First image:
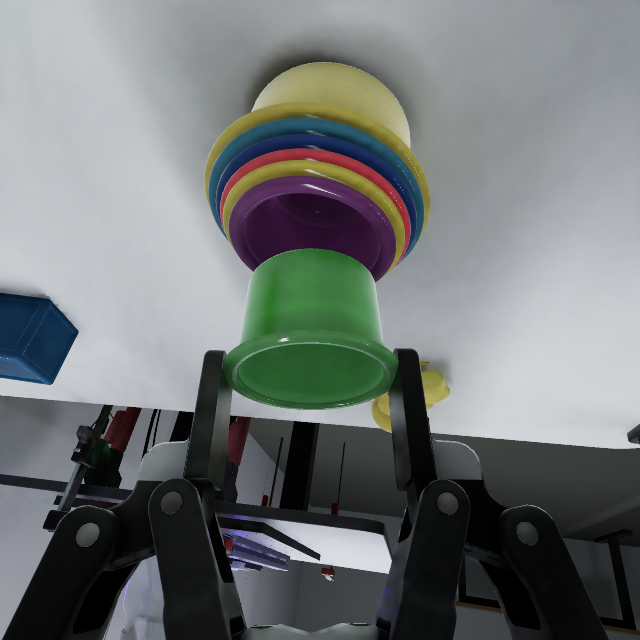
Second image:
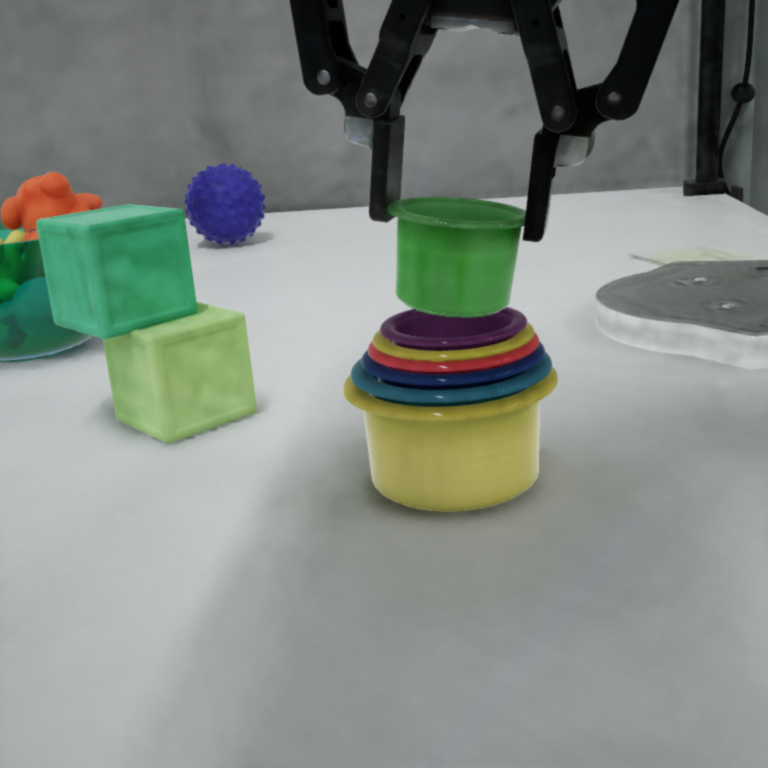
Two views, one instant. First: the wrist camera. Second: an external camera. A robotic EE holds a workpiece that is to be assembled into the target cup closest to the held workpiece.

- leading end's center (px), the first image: (312, 285)
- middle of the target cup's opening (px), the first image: (310, 249)
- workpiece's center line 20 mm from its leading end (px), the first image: (311, 334)
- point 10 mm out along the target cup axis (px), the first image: (306, 271)
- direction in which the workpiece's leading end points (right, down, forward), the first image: [0.00, -0.85, 0.53]
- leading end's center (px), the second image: (452, 302)
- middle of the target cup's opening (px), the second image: (452, 319)
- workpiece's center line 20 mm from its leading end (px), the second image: (456, 252)
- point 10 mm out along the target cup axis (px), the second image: (451, 295)
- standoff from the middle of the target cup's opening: 9.3 mm
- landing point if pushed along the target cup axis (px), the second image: (453, 325)
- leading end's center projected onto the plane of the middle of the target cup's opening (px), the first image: (315, 265)

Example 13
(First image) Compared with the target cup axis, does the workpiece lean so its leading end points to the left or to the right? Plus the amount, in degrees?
left, 8°

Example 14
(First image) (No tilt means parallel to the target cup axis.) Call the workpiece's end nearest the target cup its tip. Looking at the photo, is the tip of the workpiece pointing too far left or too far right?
It's pointing too far left.

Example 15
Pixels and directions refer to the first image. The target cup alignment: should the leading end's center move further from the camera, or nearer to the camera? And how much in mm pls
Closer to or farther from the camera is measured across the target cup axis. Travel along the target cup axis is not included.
nearer, 8.4 mm

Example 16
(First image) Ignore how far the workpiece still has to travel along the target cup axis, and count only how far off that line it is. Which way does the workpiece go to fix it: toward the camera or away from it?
Toward the camera, 8.4 mm.

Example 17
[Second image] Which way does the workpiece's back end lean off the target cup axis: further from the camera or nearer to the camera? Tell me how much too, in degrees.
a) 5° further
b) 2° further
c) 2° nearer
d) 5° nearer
c
